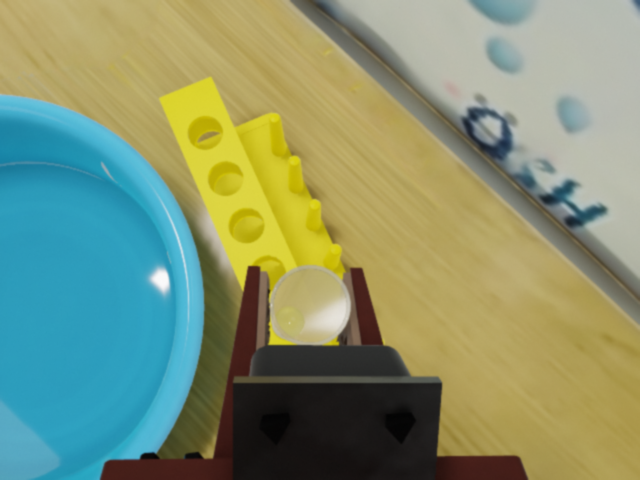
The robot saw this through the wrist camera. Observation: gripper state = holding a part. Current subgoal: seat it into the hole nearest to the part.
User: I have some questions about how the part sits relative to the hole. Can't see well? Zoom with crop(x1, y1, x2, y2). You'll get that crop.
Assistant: crop(240, 280, 340, 380)
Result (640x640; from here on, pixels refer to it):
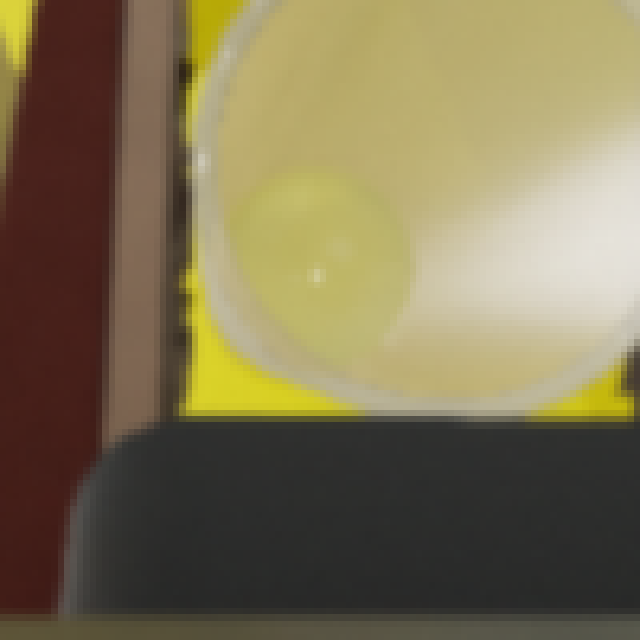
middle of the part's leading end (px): [311, 272]
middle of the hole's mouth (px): [316, 272]
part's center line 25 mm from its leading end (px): [318, 265]
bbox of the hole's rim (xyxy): [198, 154, 435, 392]
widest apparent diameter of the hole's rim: 240 px
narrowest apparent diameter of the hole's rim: 235 px
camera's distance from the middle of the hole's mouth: 34.5 cm
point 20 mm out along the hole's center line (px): [310, 269]
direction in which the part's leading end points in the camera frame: [-0.08, 0.16, 0.98]
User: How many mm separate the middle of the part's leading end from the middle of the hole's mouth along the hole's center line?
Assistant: Hard to tell from nearly end-on: about 0 to 11 mm. A side view would settle it.
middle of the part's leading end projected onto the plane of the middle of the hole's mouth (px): [312, 272]
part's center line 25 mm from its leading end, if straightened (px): [303, 267]
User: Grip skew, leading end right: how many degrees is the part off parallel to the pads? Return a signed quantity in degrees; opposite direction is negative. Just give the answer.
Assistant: 0
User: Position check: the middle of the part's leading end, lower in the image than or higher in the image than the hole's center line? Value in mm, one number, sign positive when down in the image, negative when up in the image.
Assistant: 0.0
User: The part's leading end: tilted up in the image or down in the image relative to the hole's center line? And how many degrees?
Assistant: 0 degrees
